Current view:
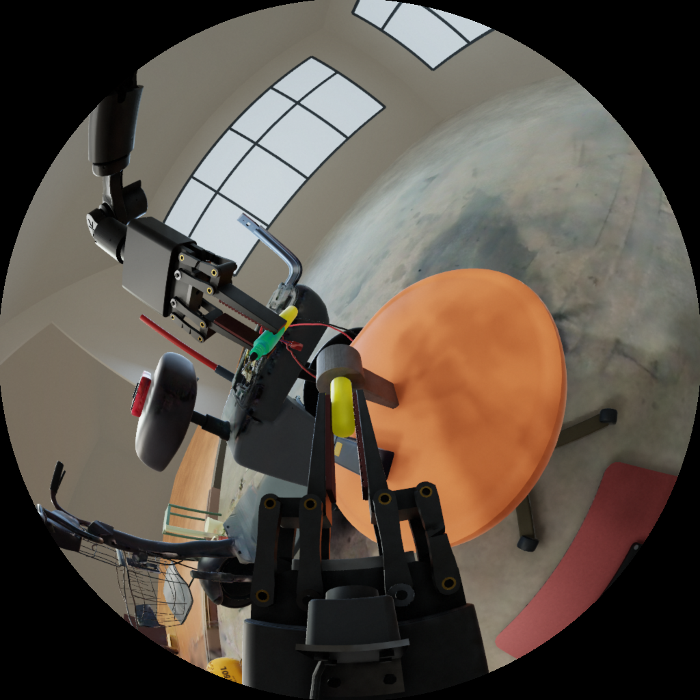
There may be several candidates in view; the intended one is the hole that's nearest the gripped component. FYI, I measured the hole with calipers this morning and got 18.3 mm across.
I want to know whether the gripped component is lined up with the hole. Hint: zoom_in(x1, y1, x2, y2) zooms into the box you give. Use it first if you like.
zoom_in(280, 330, 390, 440)
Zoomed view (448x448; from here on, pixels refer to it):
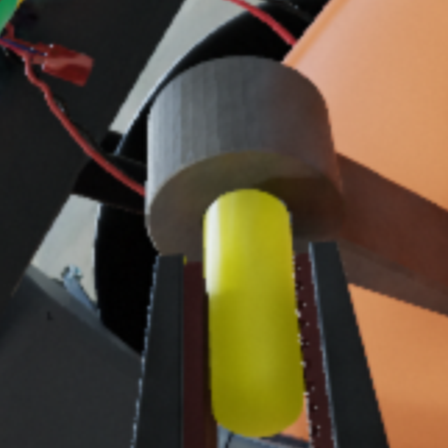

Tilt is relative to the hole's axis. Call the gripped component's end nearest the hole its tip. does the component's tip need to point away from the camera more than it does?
no

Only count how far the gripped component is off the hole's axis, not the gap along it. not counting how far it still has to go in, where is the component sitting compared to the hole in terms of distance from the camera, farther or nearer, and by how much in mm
nearer, 5 mm

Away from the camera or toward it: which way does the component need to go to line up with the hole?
away

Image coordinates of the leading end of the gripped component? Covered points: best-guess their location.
[246, 220]

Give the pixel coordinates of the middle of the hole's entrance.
[246, 222]

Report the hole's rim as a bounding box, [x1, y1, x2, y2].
[201, 191, 291, 252]

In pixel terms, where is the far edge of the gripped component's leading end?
[249, 251]

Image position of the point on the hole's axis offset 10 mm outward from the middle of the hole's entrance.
[249, 260]

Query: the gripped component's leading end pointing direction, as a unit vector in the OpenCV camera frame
[-0.07, -0.54, 0.84]

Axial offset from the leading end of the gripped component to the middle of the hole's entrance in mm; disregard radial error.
4 mm

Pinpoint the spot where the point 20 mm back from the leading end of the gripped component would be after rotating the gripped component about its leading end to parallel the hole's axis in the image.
[253, 300]

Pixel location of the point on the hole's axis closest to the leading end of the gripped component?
[247, 237]

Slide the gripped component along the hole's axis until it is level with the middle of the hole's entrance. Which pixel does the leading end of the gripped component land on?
[245, 206]

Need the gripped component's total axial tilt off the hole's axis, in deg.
6
